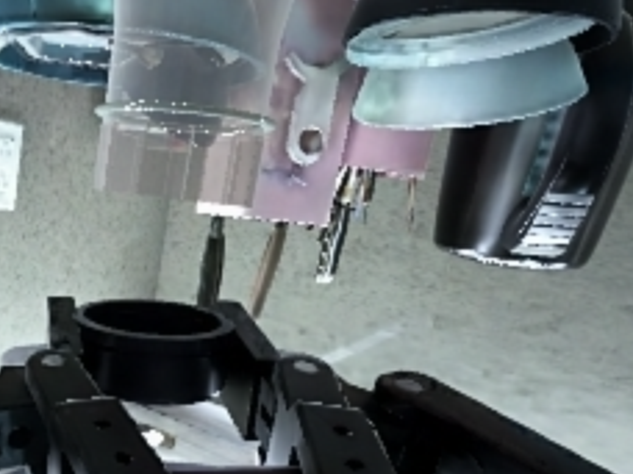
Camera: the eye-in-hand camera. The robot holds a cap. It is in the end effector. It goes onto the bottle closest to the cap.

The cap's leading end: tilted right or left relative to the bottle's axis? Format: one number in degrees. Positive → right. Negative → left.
-5

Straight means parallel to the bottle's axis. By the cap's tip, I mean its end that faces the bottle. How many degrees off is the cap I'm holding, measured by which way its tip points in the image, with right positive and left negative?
-5°

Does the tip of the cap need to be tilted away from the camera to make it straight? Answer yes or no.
yes
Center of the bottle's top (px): (171, 198)
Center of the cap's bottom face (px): (151, 315)
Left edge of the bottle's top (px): (94, 188)
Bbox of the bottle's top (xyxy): [94, 188, 252, 208]
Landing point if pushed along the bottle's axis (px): (170, 197)
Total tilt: 5 degrees
